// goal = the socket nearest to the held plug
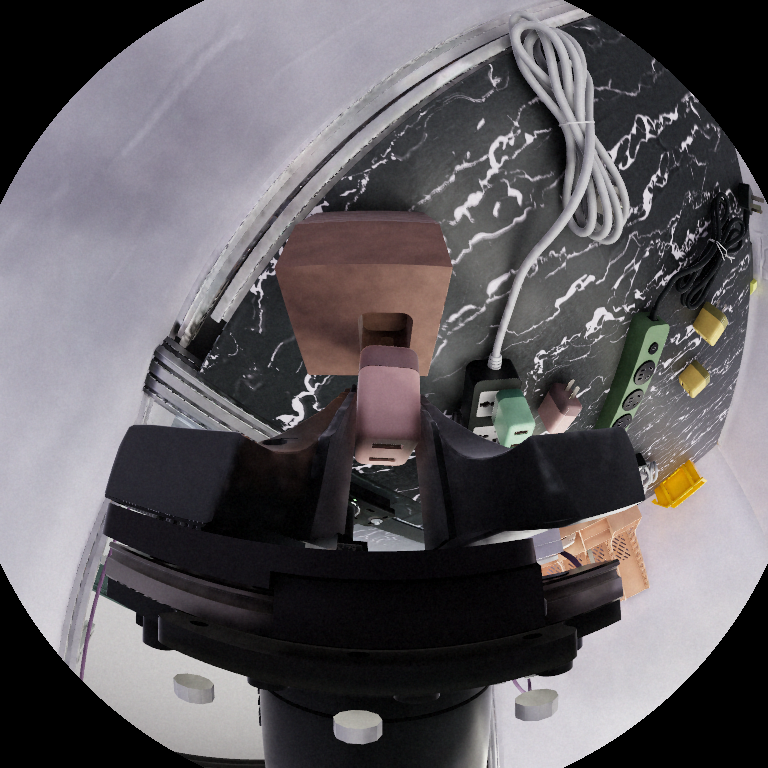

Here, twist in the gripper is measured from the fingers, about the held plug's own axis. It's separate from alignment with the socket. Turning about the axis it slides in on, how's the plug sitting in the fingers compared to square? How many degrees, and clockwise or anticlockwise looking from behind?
8 degrees clockwise

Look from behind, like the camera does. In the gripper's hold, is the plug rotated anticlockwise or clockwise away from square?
It's rotated clockwise by 8 degrees.

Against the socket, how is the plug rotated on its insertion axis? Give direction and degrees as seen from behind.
Clockwise 6°

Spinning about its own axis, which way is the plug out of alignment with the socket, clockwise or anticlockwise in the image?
It's out clockwise.

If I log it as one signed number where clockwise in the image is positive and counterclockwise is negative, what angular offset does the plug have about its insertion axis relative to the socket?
6°
